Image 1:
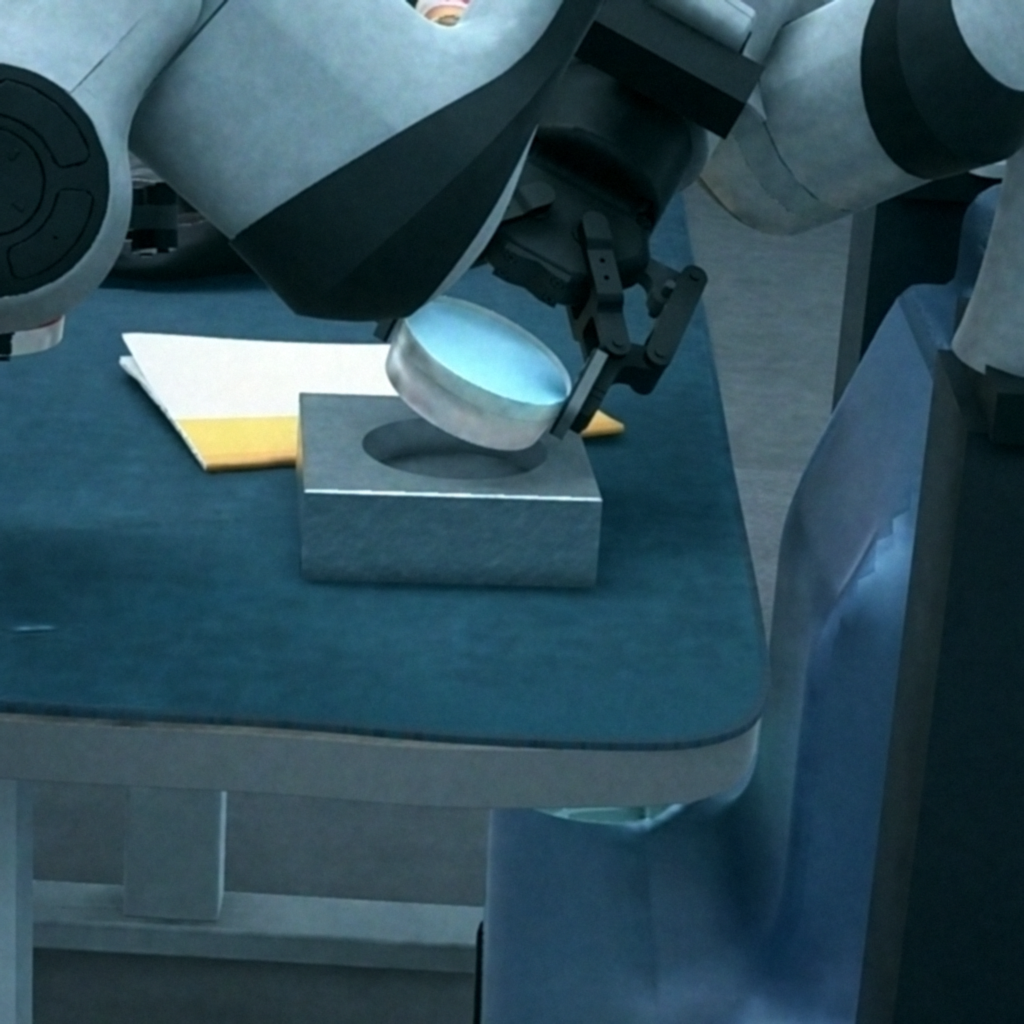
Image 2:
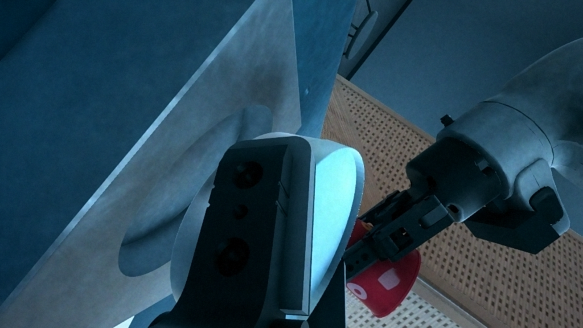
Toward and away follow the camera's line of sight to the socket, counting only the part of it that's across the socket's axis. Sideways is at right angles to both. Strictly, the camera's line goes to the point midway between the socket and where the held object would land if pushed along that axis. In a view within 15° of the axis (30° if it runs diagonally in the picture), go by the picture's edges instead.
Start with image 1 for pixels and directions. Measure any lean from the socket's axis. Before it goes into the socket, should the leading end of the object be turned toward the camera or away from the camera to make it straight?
toward
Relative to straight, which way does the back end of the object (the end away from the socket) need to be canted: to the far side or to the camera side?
Far side
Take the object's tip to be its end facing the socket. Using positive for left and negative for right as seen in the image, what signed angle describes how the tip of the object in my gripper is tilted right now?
23°
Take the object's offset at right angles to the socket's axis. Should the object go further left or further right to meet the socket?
left
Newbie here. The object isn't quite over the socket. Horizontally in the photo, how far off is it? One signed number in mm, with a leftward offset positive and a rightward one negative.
-1 mm
